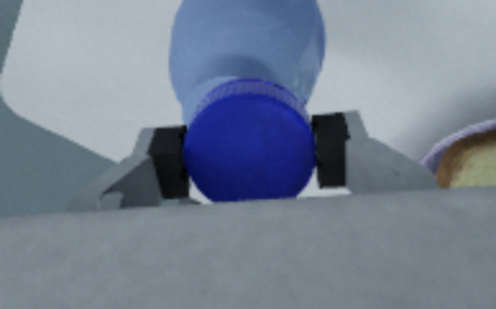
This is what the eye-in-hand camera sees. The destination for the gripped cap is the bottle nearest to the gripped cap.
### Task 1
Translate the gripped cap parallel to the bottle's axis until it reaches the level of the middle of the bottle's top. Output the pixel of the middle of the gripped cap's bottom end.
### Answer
(251, 128)
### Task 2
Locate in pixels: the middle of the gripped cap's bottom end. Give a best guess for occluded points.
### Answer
(250, 134)
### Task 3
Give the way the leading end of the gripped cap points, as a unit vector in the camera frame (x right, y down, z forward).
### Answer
[0.08, -0.30, 0.95]
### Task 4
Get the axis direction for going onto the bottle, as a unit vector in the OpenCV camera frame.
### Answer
[0.11, -0.47, 0.88]
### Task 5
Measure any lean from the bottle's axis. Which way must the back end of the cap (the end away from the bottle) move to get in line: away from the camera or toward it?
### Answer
Away from the camera
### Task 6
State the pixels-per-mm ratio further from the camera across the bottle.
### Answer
2.5
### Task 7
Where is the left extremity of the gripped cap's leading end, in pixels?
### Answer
(190, 125)
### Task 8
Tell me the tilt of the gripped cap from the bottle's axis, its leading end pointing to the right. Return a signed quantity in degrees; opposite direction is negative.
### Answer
0.1
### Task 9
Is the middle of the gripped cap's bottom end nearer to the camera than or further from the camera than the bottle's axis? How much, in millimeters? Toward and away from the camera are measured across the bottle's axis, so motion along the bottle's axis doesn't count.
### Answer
1.3 mm further
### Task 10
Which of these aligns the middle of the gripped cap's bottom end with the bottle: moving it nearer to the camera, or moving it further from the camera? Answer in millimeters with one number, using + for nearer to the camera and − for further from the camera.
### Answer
1.3
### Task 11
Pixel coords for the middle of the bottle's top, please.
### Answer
(231, 121)
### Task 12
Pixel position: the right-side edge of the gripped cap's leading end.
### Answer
(310, 144)
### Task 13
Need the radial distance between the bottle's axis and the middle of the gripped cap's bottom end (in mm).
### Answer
7.0
